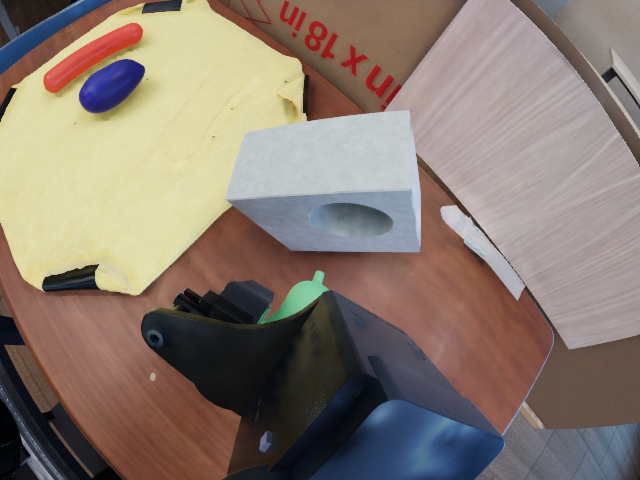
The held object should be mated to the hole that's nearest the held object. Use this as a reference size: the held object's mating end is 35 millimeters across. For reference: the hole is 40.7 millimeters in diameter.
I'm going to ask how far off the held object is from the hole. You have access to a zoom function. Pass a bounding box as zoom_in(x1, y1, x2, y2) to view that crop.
zoom_in(240, 130, 440, 330)
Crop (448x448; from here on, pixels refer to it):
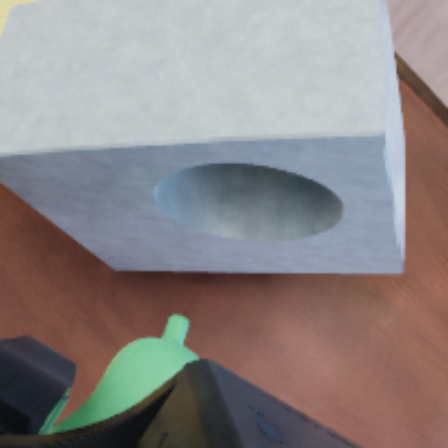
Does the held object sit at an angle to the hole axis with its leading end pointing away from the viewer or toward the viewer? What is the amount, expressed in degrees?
away, 7 degrees
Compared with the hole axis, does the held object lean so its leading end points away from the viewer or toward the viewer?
away
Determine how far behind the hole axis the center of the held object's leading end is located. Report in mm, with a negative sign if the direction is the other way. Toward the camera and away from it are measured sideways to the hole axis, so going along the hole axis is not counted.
4.7
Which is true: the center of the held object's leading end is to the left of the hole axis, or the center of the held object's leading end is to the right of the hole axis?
left
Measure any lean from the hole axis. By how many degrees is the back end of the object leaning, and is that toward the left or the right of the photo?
10°, toward the left.
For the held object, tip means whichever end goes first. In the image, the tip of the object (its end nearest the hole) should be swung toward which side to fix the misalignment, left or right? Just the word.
left
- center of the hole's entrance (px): [247, 206]
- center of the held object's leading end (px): [180, 317]
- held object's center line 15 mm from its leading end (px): [157, 384]
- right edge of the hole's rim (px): [342, 218]
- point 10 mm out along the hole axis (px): [243, 251]
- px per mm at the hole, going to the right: 4.7
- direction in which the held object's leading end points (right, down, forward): [0.31, -0.86, 0.41]
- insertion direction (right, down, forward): [0.13, -0.94, 0.32]
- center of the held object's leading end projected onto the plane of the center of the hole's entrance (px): [194, 209]
